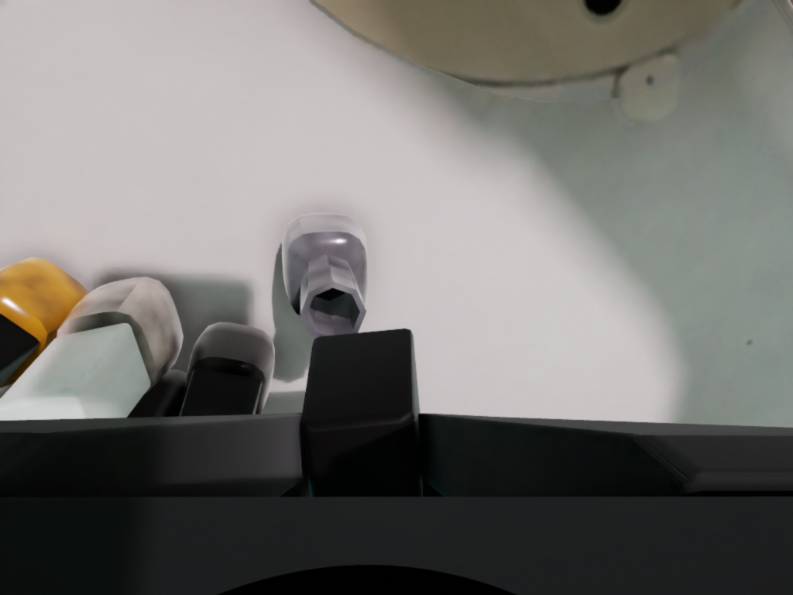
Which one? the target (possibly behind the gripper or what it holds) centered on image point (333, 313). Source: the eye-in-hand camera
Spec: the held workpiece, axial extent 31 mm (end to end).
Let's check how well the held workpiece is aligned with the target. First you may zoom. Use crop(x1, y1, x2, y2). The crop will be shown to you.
crop(180, 230, 500, 550)
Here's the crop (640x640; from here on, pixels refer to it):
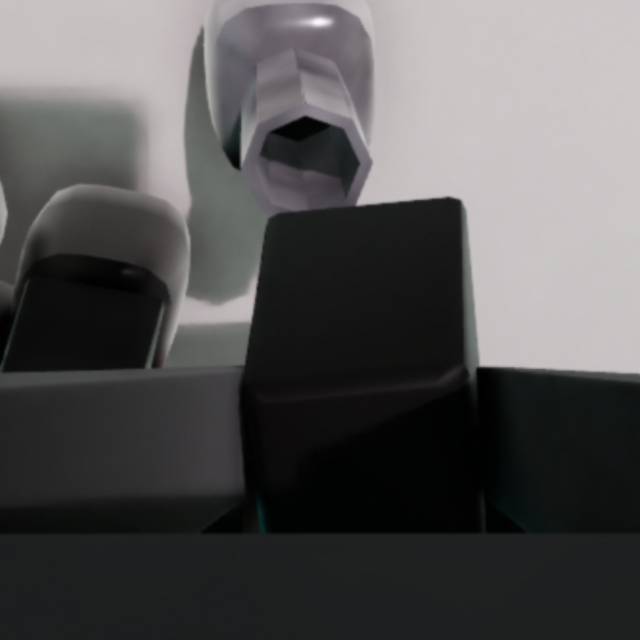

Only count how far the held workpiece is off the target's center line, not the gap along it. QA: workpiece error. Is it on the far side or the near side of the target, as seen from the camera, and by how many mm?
Far side, 7.3 mm
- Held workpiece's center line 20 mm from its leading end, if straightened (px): [402, 404]
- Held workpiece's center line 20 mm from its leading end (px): [369, 401]

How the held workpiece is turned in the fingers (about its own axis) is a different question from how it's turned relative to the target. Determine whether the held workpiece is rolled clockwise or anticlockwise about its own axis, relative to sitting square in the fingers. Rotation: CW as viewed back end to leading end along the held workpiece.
Anticlockwise
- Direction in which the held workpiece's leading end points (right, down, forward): [-0.03, -0.28, 0.96]
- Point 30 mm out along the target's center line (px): [325, 276]

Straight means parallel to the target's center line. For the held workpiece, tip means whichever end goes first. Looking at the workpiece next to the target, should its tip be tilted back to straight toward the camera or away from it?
Its tip should be tilted back toward the camera.

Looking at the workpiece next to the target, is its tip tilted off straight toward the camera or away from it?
Its tip is tilted off away from the camera.
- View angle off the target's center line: 19.3°

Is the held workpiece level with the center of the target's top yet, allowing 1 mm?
No

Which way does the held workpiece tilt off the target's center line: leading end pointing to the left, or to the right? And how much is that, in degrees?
7.4° right

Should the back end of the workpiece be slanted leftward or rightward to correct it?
It should be slanted rightward.
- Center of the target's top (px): [307, 166]
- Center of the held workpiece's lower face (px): [374, 297]

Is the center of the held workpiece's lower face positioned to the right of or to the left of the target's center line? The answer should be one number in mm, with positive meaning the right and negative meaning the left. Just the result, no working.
4.2
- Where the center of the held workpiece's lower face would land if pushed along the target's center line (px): [354, 216]
